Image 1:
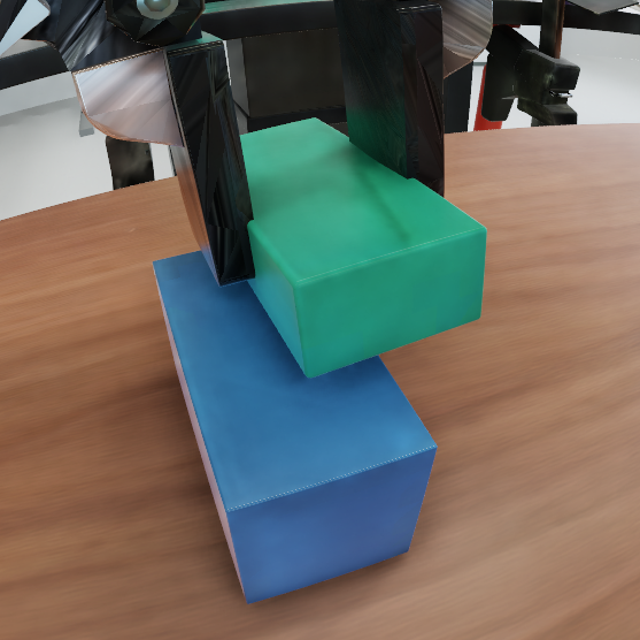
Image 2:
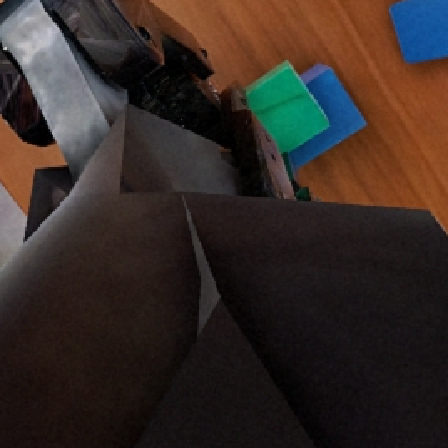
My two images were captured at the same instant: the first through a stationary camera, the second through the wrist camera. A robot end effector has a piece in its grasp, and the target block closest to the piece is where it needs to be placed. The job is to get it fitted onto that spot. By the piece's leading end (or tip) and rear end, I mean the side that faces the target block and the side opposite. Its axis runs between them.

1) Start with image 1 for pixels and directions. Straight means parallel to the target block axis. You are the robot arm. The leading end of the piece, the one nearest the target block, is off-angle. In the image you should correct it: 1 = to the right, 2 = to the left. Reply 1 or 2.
2

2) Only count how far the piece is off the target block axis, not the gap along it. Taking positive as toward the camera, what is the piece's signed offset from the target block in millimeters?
-16.5 mm

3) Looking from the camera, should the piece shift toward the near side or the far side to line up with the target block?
Near side

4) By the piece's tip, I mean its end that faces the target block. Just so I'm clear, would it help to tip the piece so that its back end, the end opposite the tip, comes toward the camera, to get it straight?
Yes

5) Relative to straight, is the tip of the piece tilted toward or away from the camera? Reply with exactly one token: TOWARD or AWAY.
TOWARD

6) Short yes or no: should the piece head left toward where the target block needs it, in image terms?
Yes
